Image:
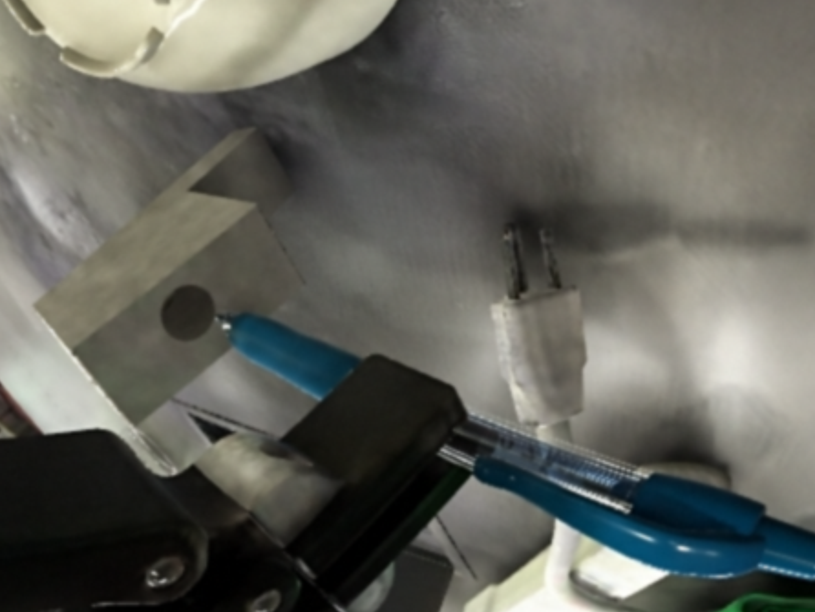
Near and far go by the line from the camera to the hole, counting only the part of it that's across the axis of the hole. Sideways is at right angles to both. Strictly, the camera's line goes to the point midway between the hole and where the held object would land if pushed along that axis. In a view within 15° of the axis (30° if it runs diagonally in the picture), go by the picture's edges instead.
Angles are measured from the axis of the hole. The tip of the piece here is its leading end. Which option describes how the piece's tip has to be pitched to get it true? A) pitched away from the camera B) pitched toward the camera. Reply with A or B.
A
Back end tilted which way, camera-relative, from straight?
Away from the camera.
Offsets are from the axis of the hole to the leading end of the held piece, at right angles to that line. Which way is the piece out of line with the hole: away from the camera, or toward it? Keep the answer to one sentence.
It is out of line away from the camera.
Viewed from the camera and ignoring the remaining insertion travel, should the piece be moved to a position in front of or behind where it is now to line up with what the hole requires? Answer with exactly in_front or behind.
in_front
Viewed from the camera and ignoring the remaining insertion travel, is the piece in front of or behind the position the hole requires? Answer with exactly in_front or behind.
behind
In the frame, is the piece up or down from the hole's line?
It's up from the line in the frame.
